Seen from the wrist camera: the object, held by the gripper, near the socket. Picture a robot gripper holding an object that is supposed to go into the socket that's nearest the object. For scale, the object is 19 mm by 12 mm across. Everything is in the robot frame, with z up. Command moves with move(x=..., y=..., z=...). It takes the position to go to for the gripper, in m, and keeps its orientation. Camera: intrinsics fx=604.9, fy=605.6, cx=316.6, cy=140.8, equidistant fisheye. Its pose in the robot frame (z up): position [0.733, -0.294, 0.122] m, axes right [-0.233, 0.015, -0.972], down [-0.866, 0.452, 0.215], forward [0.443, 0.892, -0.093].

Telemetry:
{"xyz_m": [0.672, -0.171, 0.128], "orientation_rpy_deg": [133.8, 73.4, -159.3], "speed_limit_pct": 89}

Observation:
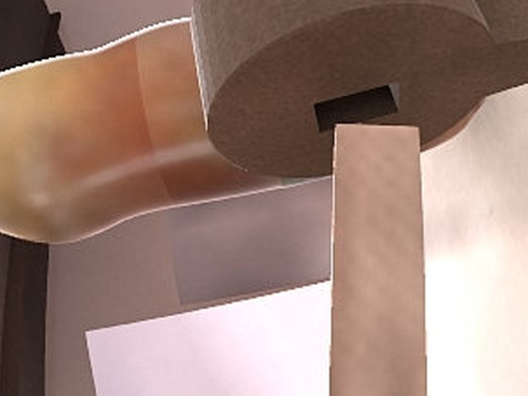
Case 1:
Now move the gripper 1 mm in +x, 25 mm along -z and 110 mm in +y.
move(x=0.673, y=-0.061, z=0.103)
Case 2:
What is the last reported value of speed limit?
89%
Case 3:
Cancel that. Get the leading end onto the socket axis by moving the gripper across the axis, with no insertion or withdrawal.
move(x=0.672, y=-0.160, z=0.128)
